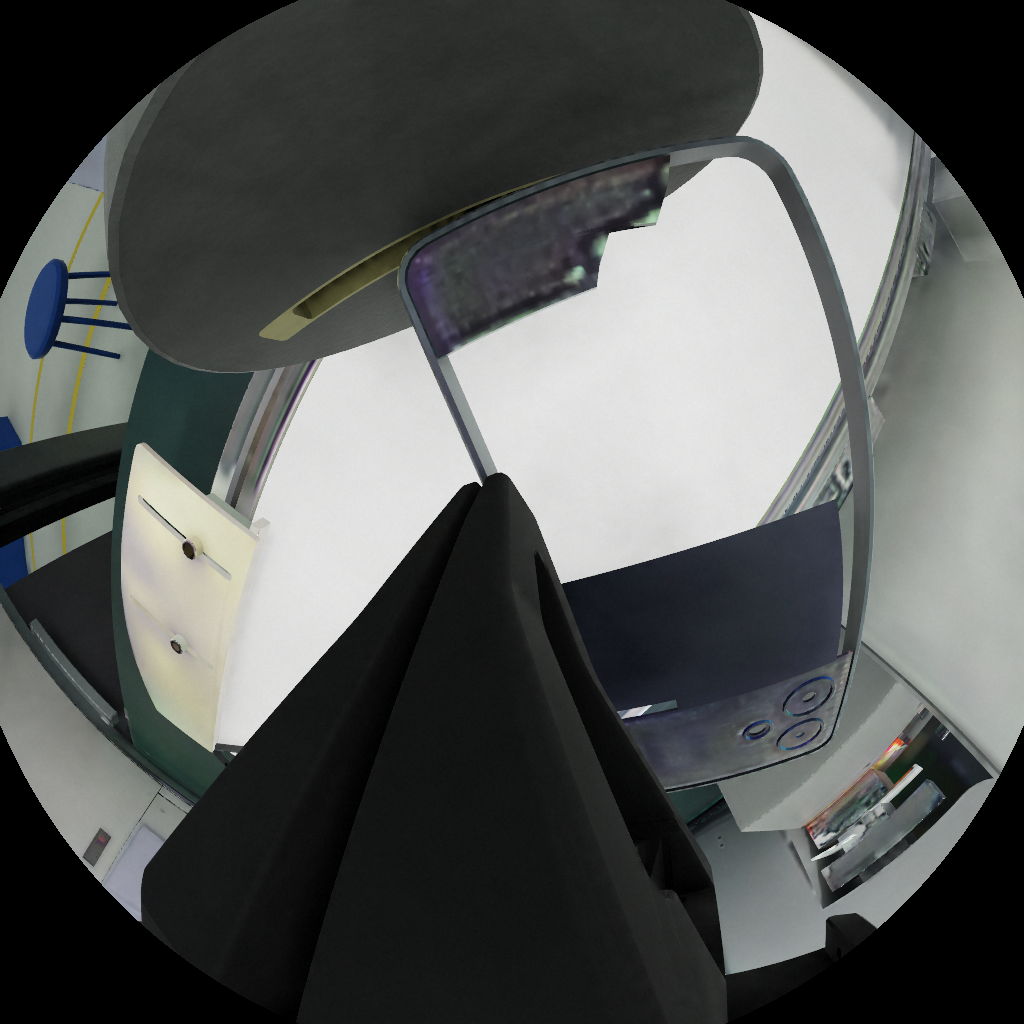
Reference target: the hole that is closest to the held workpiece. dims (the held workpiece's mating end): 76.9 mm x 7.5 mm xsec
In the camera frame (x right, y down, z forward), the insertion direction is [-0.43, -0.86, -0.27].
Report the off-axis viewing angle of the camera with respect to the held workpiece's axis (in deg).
63°
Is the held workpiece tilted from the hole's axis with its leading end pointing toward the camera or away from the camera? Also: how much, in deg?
away, 1°
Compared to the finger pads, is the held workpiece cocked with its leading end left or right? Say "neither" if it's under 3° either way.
neither
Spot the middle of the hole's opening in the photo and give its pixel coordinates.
[471, 219]
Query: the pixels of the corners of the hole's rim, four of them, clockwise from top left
[288, 311], [650, 156], [635, 178], [311, 319]
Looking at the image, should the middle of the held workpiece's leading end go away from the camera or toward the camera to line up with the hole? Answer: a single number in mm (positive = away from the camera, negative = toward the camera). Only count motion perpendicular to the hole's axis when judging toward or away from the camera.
6.3
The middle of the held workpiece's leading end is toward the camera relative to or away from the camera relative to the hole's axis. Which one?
toward
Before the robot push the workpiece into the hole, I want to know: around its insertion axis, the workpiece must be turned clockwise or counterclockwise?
Clockwise
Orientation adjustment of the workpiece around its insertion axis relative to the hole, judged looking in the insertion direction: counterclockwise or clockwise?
clockwise
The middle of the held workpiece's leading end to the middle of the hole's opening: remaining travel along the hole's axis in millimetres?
4.4 mm
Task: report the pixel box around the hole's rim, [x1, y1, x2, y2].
[288, 156, 650, 319]
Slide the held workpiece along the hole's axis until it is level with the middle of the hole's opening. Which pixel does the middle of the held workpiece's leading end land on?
[569, 155]
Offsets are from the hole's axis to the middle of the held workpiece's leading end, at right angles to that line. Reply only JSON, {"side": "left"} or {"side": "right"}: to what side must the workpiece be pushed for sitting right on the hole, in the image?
{"side": "left"}
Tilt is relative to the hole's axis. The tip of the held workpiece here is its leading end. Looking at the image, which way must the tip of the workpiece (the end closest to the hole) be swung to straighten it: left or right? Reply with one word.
left
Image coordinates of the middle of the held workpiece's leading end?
[581, 173]
